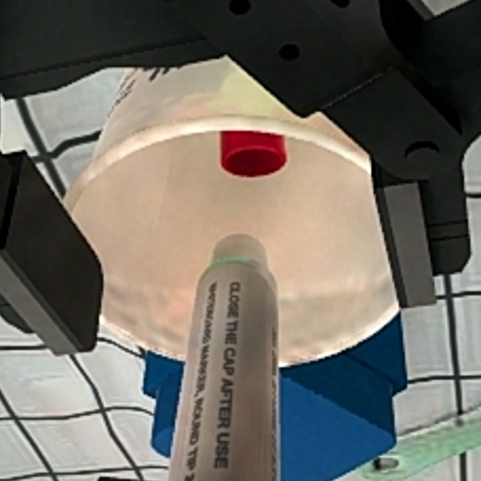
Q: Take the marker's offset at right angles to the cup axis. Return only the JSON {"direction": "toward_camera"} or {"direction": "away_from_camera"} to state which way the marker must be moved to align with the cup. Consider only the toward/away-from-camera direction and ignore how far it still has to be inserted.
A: {"direction": "away_from_camera"}

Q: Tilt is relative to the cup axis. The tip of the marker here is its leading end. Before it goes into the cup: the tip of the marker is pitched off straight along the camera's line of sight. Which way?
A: Away from the lens
